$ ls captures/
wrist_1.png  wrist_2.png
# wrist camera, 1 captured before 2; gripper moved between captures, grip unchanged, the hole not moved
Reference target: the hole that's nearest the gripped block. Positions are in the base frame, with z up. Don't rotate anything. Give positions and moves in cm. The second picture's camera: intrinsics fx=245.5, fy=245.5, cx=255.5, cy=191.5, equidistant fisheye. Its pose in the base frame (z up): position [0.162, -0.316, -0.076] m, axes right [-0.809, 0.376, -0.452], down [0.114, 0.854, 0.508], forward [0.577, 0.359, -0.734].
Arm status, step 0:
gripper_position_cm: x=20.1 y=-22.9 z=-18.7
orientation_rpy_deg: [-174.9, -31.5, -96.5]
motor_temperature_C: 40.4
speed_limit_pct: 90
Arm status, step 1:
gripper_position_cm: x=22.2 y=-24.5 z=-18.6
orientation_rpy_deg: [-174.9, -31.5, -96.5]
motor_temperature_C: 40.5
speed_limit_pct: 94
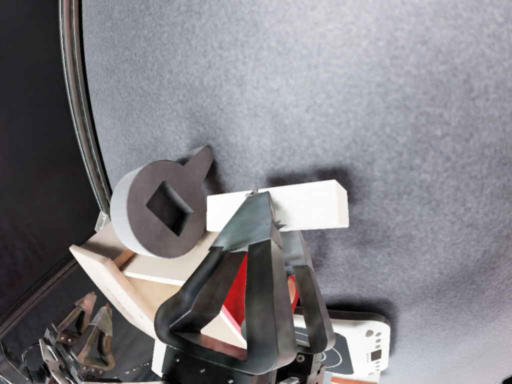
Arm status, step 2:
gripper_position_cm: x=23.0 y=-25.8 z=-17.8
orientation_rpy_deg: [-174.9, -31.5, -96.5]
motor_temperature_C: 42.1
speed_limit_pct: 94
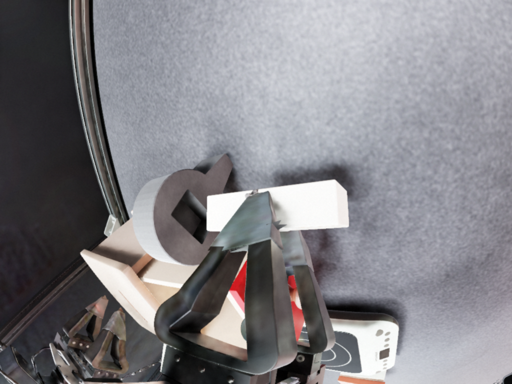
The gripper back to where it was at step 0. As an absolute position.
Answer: x=20.1 y=-22.9 z=-18.7
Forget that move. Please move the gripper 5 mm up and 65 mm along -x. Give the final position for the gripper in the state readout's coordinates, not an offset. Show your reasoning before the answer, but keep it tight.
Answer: Now at x=23.0 y=-25.8 z=-17.8
Move by x=-6.5 y=0.0 z=0.5
x: 23.0 - 6.5 = 16.5
y: -25.8 + 0.0 = -25.8
z: -17.8 + 0.5 = -17.3
Answer: x=16.5 y=-25.8 z=-17.3
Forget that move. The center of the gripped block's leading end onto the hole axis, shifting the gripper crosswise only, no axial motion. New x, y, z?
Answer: x=23.0 y=-25.8 z=-17.8
